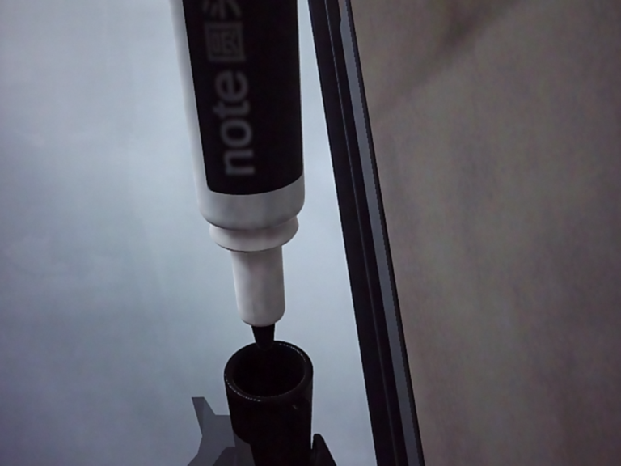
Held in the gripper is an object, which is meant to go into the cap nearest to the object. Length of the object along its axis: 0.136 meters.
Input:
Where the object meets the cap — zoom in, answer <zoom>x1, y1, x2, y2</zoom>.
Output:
<zoom>100, 176, 390, 466</zoom>
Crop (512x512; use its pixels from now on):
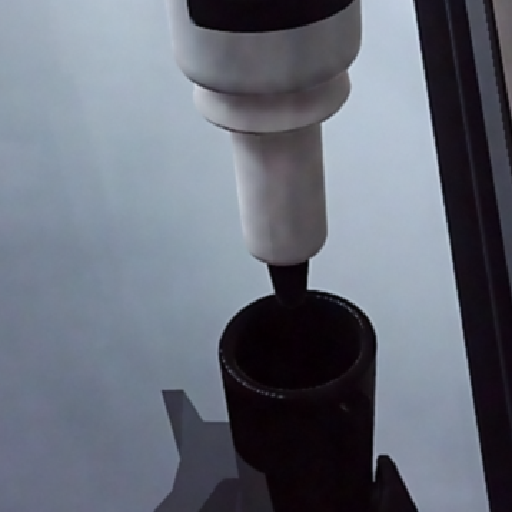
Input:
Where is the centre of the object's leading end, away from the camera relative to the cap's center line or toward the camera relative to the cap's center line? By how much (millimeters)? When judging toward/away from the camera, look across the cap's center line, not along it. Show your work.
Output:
Leading end at (292, 305), cap at (297, 339)
Gap along the axis ≈ 1.6 mm
Pushed straight in, it lands at (292, 318)
Its miss has a component of 21.7 px away from the camera
Scale that way ≈ 7.51 px/mm
Offset = 21.7 / 7.51 = 2.9 mm
So: away, 2.9 mm
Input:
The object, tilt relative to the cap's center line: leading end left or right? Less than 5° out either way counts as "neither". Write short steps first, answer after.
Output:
Leading end at (292, 305)
20 mm back along its center line: (275, 120)
If it were straight, that would be at (281, 119)
The difference has a component of 6.1 px left
At about 12.18 px/mm, that's 6.1 / 12.18 = 0.5 mm
Its tail end leans asin(0.5 / 20) = 1° that way, so its leading end points right
So: neither
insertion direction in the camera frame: [0.01, 0.86, 0.51]
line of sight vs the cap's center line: 47°
